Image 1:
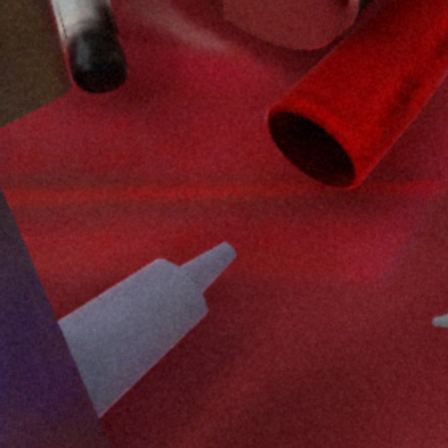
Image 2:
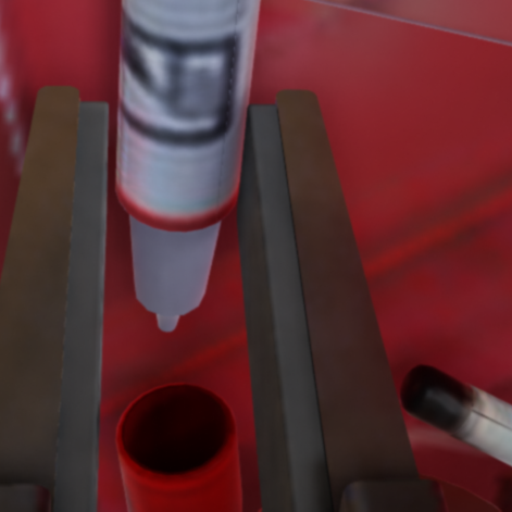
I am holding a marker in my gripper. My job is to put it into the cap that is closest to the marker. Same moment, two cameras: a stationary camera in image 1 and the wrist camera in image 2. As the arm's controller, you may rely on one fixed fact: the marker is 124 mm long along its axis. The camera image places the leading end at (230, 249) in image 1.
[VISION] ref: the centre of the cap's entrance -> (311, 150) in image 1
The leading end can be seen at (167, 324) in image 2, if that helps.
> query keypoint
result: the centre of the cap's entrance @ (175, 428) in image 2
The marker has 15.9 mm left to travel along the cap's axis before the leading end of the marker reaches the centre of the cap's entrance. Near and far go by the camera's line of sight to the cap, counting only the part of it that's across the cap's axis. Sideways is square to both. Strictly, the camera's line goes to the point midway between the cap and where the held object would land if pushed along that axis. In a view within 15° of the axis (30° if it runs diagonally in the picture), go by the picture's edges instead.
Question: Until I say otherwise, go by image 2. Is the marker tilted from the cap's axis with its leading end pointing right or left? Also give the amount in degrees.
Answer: left, 8°
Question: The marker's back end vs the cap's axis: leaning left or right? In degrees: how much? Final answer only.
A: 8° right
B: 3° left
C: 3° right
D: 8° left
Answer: A
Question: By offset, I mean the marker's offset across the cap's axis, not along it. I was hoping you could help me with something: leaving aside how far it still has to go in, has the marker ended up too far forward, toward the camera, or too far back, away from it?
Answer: back
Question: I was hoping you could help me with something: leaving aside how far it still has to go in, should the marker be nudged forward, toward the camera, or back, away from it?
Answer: forward
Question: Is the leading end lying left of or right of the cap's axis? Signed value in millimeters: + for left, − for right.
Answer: -0.4
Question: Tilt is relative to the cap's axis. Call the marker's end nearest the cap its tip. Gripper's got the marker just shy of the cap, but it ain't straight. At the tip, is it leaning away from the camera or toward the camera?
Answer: Away
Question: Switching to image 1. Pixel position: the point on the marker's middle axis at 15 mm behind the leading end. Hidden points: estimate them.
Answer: (116, 336)
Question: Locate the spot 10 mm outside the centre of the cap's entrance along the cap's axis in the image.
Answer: (260, 203)
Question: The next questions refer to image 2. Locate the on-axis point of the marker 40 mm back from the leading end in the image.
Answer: (188, 84)
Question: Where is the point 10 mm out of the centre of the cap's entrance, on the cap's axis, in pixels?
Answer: (169, 374)
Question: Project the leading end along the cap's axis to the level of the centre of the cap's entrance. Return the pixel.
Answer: (176, 410)
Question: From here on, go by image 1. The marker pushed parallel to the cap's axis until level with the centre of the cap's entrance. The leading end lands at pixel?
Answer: (312, 162)
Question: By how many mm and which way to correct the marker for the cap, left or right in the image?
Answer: 1.3 mm left
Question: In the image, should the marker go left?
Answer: Yes
